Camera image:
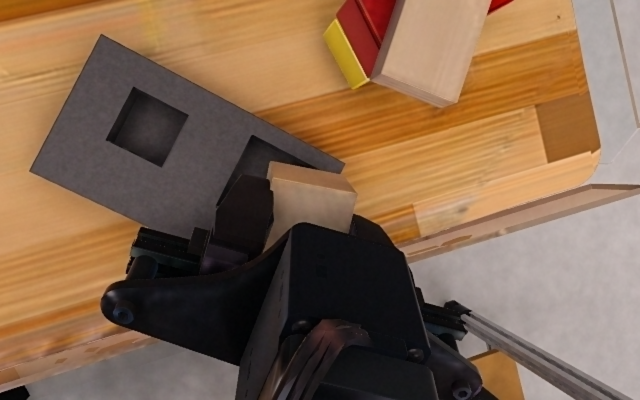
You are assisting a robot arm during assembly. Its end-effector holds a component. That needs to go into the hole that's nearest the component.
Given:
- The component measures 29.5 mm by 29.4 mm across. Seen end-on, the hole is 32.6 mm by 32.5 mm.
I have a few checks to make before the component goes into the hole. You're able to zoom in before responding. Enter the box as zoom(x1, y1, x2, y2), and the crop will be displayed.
zoom(140, 80, 450, 390)
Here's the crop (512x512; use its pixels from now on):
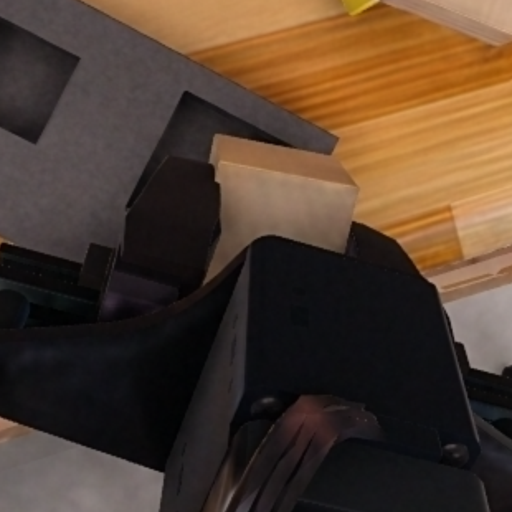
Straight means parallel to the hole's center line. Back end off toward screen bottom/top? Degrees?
Toward screen bottom, 12°
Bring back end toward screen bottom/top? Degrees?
Toward screen top, 12°
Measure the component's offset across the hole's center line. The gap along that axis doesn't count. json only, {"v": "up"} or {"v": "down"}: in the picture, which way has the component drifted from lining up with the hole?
{"v": "down"}
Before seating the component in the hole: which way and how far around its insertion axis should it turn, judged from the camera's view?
clockwise 16°
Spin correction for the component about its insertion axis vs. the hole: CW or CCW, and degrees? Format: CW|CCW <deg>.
CW 16
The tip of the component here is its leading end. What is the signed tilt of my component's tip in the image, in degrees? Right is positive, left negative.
4°
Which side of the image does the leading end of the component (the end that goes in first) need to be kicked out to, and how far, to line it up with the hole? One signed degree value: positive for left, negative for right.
4°
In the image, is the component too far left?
No
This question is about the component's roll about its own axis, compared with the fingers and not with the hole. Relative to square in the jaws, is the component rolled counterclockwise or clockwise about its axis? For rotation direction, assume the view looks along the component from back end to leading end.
counterclockwise
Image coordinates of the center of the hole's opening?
[214, 180]
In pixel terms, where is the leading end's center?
[263, 204]
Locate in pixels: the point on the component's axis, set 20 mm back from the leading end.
[271, 229]
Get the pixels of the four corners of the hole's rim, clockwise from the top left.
[184, 89], [302, 151], [243, 269], [123, 210]
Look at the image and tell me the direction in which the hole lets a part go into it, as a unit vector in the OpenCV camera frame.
[-0.18, -0.05, 0.98]
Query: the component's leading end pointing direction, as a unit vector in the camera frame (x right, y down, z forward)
[-0.12, -0.26, 0.96]
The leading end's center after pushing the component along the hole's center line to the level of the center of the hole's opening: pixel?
[258, 202]
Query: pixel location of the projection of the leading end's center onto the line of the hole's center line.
[217, 181]
